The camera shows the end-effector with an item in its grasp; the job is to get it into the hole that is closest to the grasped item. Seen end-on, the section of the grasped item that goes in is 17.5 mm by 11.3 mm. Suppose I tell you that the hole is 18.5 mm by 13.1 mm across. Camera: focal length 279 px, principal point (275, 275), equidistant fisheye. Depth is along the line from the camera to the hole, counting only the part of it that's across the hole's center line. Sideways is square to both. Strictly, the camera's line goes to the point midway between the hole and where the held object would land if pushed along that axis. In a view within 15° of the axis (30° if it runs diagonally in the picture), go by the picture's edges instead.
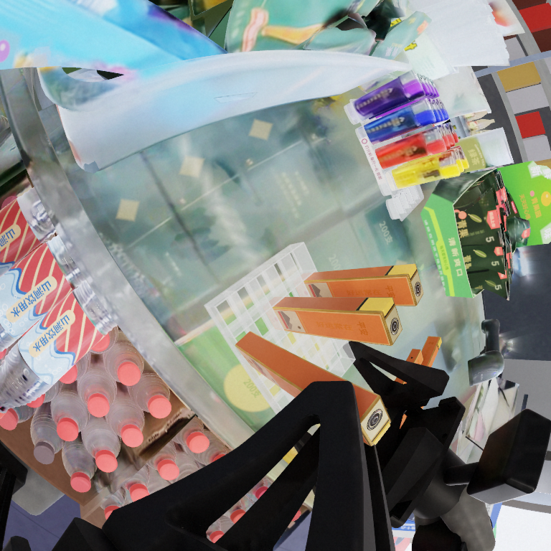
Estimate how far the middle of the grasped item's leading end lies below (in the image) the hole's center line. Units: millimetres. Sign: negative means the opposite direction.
2.7

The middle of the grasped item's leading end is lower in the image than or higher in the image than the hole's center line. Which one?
Lower

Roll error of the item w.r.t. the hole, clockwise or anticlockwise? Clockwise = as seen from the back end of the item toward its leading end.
Anticlockwise

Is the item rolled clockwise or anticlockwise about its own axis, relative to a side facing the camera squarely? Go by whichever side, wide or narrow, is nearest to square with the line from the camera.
Clockwise

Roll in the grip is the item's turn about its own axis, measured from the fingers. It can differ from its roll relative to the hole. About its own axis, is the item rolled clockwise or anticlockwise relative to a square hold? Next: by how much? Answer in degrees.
1° anticlockwise

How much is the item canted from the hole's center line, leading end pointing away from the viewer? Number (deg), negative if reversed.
1

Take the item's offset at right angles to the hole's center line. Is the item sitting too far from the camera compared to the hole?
No

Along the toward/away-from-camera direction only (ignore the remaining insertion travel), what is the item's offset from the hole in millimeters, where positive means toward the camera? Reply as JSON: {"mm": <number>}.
{"mm": 2.3}

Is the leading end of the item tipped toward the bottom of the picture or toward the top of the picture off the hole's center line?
Up

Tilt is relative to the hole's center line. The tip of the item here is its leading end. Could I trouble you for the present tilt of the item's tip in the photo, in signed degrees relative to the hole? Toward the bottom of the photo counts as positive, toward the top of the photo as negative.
-8°

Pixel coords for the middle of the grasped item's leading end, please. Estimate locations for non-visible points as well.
(250, 348)

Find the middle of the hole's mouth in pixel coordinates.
(252, 344)

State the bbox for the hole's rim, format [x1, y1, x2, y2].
[235, 323, 269, 364]

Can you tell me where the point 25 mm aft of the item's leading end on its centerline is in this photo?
(276, 365)

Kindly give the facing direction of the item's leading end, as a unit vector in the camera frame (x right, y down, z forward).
[-0.53, -0.08, 0.84]

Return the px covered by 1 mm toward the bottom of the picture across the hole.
1.9

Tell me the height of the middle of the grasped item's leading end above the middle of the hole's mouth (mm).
3.0

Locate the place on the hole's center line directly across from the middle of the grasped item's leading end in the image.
(255, 345)

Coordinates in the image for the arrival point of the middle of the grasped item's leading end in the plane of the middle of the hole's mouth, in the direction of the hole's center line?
(247, 348)

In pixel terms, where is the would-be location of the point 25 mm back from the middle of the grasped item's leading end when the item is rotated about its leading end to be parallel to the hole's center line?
(280, 358)
